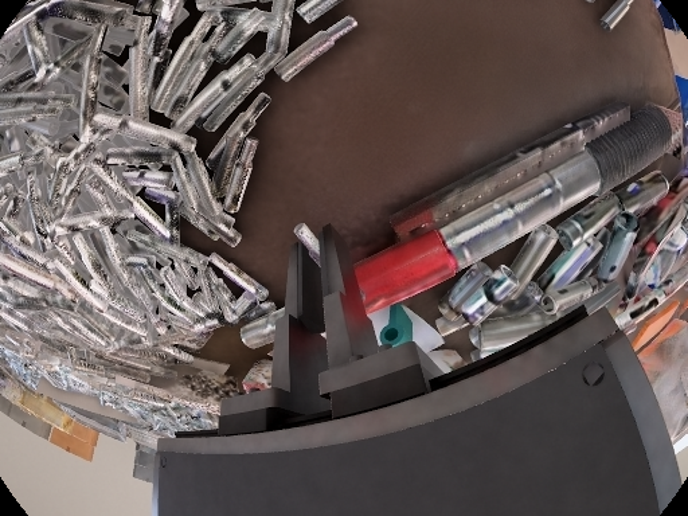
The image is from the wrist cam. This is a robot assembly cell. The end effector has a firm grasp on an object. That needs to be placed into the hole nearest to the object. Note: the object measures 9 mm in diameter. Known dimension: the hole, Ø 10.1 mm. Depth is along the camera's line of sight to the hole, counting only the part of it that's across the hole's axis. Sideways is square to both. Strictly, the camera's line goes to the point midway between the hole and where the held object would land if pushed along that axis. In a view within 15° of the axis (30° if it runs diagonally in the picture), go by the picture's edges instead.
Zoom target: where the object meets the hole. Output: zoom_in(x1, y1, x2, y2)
zoom_in(320, 240, 460, 380)
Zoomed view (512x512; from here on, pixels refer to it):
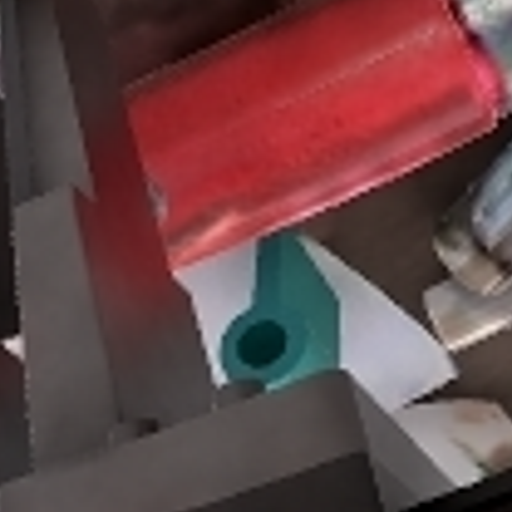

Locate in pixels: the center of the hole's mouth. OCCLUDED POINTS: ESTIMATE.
(262, 343)

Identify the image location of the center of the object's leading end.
(142, 213)

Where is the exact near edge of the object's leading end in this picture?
(156, 230)

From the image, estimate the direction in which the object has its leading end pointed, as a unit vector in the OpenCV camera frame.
[0.50, 0.64, 0.58]

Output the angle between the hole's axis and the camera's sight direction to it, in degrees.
35 degrees

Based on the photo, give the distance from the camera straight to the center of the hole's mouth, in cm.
19.3 cm

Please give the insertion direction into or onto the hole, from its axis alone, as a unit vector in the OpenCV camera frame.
[0.49, 0.64, 0.60]

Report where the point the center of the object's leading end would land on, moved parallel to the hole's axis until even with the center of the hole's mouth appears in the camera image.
(261, 354)

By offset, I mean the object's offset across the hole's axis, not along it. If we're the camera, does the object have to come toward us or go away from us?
away from us

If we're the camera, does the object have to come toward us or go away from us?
away from us

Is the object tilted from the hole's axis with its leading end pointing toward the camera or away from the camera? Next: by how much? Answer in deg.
Hard to tell from this view: probably between 21 degrees toward and 21 degrees away. I'd look again from closer, or from another side.

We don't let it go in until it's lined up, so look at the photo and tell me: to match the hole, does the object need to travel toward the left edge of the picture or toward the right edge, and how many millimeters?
Toward the right edge, 1.4 mm

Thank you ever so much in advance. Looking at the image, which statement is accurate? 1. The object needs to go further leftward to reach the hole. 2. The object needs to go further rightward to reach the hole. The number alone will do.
2

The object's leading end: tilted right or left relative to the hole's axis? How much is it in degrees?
Can't tell exactly from this view: probably between 33 degrees left and 8 degrees right. I'd look again from closer, or from another side.
